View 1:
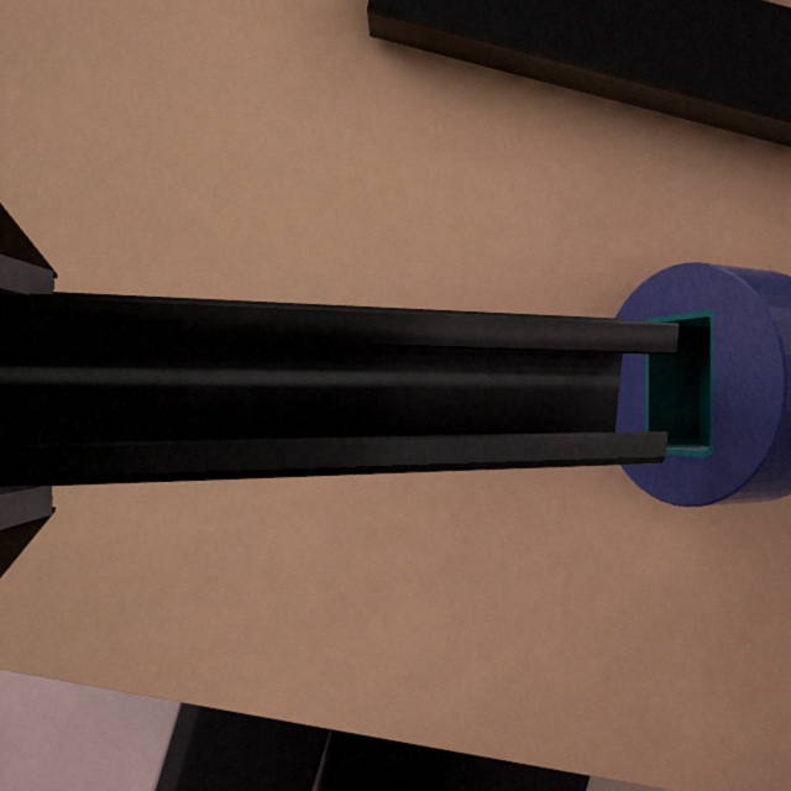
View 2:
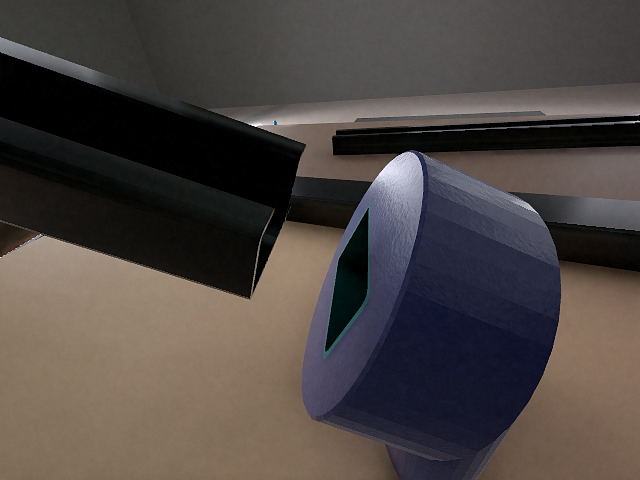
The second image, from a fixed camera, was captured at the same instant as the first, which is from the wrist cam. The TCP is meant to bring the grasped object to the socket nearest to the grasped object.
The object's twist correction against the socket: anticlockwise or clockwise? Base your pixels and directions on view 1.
The twist correction is anticlockwise.
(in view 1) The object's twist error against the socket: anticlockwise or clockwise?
The twist error is clockwise.
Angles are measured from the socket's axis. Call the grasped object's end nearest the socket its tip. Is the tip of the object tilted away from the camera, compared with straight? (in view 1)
No
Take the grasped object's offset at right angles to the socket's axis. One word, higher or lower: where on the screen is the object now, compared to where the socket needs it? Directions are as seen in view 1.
lower
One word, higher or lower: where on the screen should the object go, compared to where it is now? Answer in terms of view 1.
higher
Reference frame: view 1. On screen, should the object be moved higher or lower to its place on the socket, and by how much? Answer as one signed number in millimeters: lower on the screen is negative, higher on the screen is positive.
+1.5 mm
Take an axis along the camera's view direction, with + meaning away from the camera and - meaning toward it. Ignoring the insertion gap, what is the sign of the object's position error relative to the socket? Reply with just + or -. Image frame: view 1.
-
